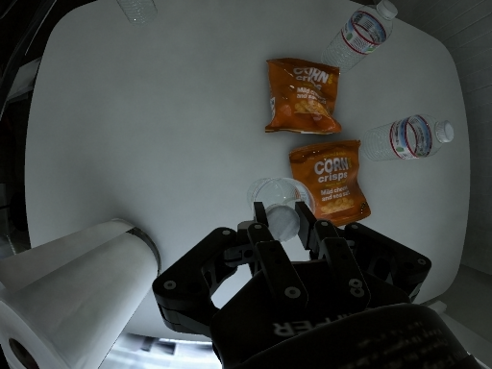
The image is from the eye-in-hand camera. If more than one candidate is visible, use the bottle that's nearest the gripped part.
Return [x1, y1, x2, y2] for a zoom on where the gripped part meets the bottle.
[200, 160, 320, 280]
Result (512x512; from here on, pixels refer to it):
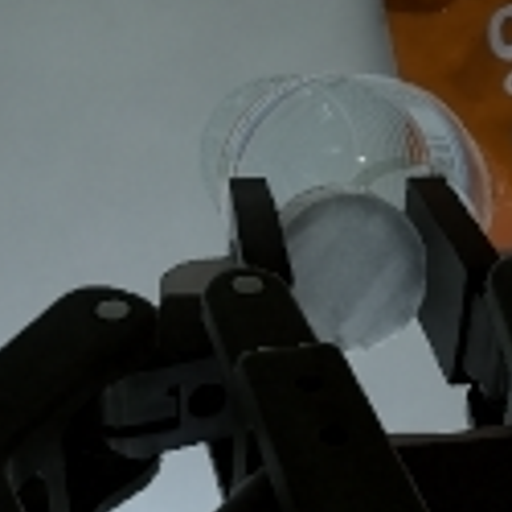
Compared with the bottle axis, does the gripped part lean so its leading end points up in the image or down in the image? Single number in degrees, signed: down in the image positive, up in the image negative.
1
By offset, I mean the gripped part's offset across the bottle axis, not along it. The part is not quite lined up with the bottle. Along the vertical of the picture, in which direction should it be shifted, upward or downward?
Upward
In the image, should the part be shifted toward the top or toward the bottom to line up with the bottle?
Toward the top
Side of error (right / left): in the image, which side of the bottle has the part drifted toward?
Left
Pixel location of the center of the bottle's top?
(403, 227)
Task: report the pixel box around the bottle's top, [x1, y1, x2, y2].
[335, 157, 468, 295]
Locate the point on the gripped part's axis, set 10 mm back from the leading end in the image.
(345, 271)
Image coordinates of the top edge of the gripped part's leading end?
(336, 182)
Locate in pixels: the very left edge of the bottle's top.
(335, 229)
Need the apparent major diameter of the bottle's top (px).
140 px
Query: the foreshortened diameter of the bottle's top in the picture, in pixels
130 px
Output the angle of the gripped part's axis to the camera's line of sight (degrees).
15 deg
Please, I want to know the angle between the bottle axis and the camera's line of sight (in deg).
19 deg
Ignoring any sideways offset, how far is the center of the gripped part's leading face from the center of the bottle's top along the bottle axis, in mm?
Hard to tell at this size: roughly 13 to 34 mm. A closer look would settle it.
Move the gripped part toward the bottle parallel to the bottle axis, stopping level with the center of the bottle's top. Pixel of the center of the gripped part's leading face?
(309, 236)
